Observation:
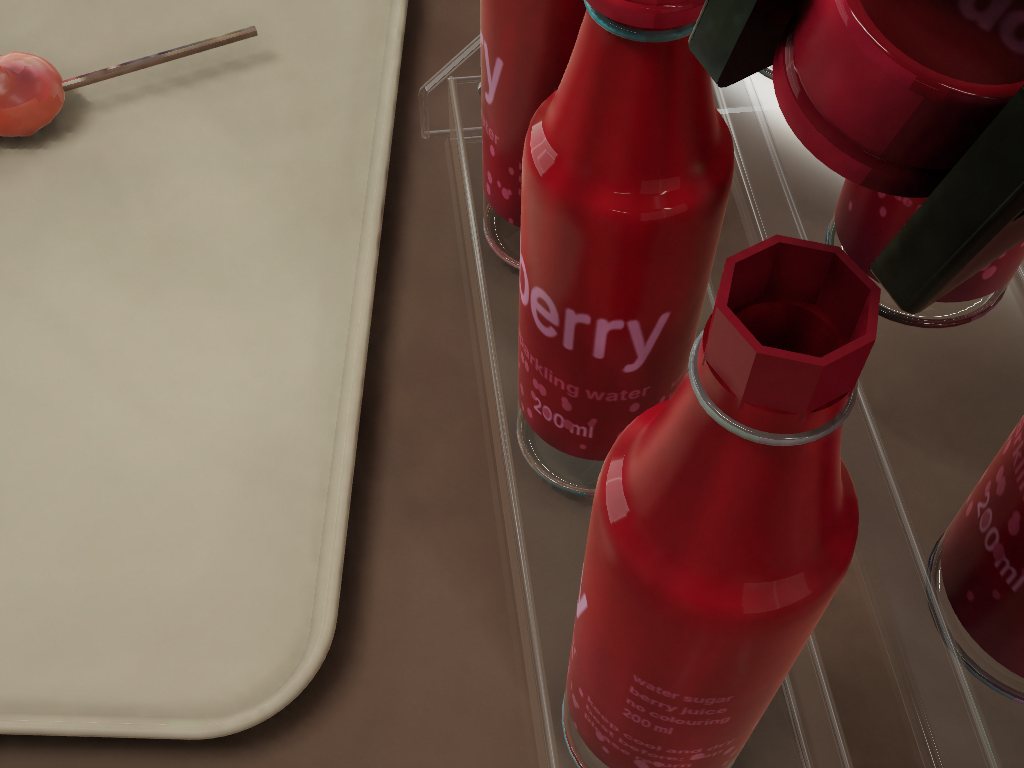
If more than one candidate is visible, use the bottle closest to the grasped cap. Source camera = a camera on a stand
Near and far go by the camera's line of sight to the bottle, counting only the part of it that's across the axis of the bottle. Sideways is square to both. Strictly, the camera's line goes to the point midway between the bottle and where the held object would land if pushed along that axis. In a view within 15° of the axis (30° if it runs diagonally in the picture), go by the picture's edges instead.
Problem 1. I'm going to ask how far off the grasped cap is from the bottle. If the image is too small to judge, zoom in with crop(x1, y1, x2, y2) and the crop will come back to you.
crop(484, 0, 1024, 540)
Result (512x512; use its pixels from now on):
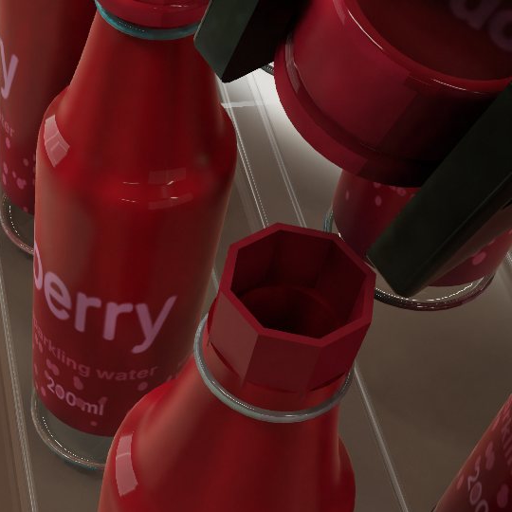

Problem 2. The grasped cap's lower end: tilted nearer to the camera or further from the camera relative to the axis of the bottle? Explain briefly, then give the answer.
Lower end at x=386, y=87
10 mm back along its center line: x=423, y=34
If it were straight, that would be at x=410, y=21
The difference has a component of 6.9 px nearer to the camera
At about 5.4 px/mm, that's 6.9 / 5.4 = 1.3 mm
Its top leans asin(1.3 / 10) = 7° that way, so its lower end points further from the camera
So: Further

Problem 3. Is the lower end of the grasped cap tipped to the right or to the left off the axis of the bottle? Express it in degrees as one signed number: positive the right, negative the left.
-11

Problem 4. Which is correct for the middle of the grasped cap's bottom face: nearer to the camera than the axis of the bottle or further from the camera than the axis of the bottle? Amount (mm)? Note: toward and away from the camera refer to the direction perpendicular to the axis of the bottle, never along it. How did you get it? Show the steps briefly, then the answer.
Lower end at x=386, y=87, bottle at x=298, y=282
Gap along the axis ≈ 36.1 mm
Pushed straight on, it lands at x=319, y=271
Its miss has a component of 17.2 px further from the camera
Scale that way ≈ 5.03 px/mm
Offset = 17.2 / 5.03 = 3.4 mm
So: Further, 3.4 mm
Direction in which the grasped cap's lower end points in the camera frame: [-0.14, 0.39, 0.91]
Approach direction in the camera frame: [-0.01, 0.56, 0.83]
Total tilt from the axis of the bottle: 13°
